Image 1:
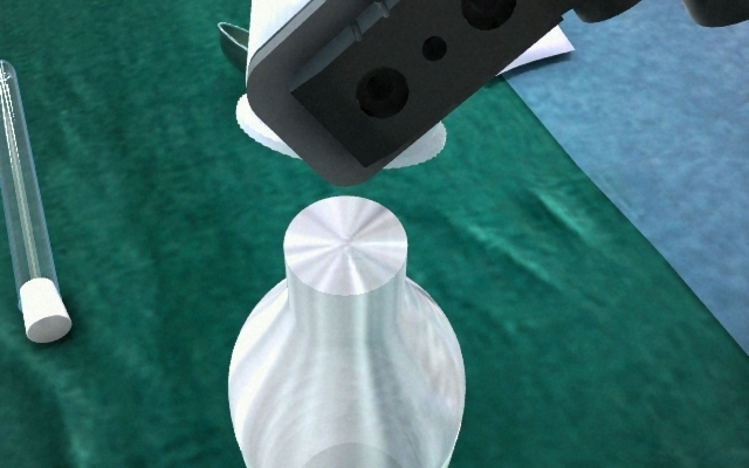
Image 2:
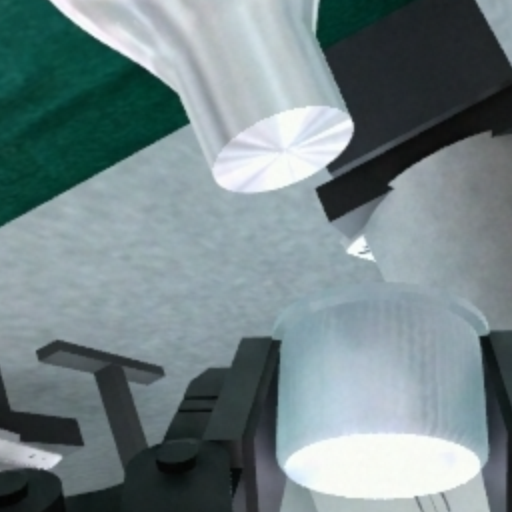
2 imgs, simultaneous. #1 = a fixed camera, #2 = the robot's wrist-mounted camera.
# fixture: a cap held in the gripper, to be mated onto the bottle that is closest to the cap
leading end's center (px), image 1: (342, 124)
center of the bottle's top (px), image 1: (345, 242)
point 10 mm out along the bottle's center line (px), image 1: (344, 212)
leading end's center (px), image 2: (380, 334)
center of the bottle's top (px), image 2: (284, 152)
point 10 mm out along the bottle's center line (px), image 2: (305, 200)
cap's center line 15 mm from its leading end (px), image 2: (382, 423)
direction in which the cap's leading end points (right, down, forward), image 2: [-0.01, -0.83, 0.56]
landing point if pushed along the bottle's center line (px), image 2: (299, 147)
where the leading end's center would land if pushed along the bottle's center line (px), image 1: (346, 252)
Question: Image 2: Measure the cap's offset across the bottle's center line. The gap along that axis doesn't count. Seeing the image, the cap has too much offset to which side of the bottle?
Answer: The right
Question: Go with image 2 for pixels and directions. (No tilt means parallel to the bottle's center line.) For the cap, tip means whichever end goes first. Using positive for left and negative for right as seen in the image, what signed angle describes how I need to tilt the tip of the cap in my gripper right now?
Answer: 20.5°
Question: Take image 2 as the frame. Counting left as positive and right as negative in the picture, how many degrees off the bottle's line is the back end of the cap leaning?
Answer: 20.5°
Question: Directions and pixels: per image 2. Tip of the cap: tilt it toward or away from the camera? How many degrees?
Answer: Toward, 13.5°
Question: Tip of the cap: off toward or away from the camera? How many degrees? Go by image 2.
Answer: Away, 13.5°
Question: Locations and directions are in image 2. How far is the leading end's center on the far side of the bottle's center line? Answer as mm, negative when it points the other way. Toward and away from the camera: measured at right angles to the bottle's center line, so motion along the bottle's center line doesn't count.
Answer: 0
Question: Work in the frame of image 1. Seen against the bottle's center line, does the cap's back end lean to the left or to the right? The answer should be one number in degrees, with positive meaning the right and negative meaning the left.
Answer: 9.0
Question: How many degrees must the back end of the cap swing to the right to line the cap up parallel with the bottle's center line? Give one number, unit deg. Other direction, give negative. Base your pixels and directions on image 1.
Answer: -9.0
